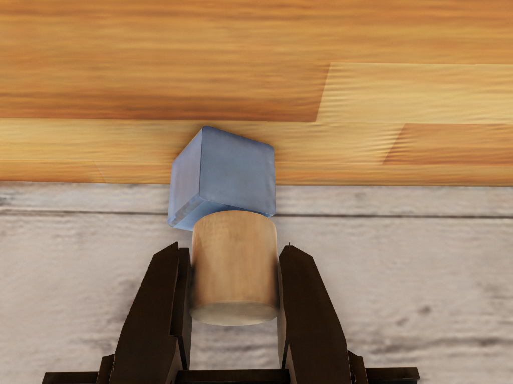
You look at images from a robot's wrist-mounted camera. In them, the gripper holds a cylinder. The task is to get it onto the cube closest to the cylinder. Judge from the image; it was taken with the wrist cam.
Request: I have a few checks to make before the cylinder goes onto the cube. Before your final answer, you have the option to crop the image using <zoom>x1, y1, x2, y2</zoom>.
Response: <zoom>130, 114, 400, 384</zoom>
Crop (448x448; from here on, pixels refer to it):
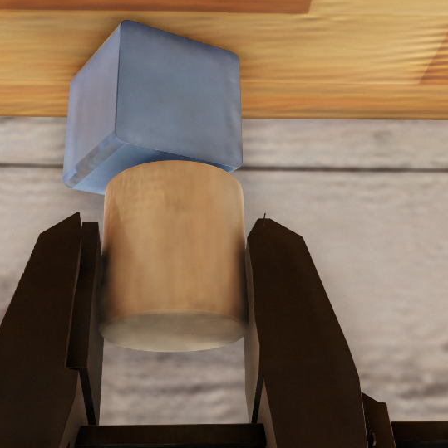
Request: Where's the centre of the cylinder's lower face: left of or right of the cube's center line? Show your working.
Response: Leading end at [174, 189], cube at [150, 178]
Gap along the axis ≈ 4.3 mm
Pushed straight on, it lands at [174, 171]
Its miss has a component of 24.0 px right
Scale that way ≈ 4.65 px/mm
Offset = 24.0 / 4.65 = 5.2 mm
Answer: right
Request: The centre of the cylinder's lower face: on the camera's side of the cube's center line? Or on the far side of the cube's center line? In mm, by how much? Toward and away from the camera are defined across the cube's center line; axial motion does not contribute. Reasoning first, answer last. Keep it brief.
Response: Leading end at [174, 189], cube at [150, 178]
Gap along the axis ≈ 4.3 mm
Pushed straight on, it lands at [174, 171]
Its miss has a component of 7.8 px towards the camera
Scale that way ≈ 1.75 px/mm
Offset = 7.8 / 1.75 = 4.5 mm
Answer: camera's side, 4.5 mm
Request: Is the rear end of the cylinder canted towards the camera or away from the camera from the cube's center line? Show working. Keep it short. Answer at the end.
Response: Leading end at [174, 189]
30 mm back along its center line: [174, 331]
If it were straight, that would be at [171, 334]
The difference has a component of 2.4 px towards the camera
At about 0.99 px/mm, that's 2.4 / 0.99 = 2.4 mm
Its rear end leans asin(2.4 / 30) = 5° that way, so its leading end points away from the camera
Answer: towards
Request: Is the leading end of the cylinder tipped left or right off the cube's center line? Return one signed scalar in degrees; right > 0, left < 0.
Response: -1
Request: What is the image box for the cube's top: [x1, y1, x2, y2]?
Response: [62, 140, 243, 209]
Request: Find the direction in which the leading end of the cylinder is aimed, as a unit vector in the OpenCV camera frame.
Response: [-0.02, -0.86, 0.50]
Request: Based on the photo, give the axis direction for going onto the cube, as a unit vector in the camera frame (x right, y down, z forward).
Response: [-0.01, -0.90, 0.43]
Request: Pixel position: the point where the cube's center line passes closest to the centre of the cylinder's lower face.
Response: [149, 196]
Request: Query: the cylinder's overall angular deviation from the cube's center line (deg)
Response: 5°
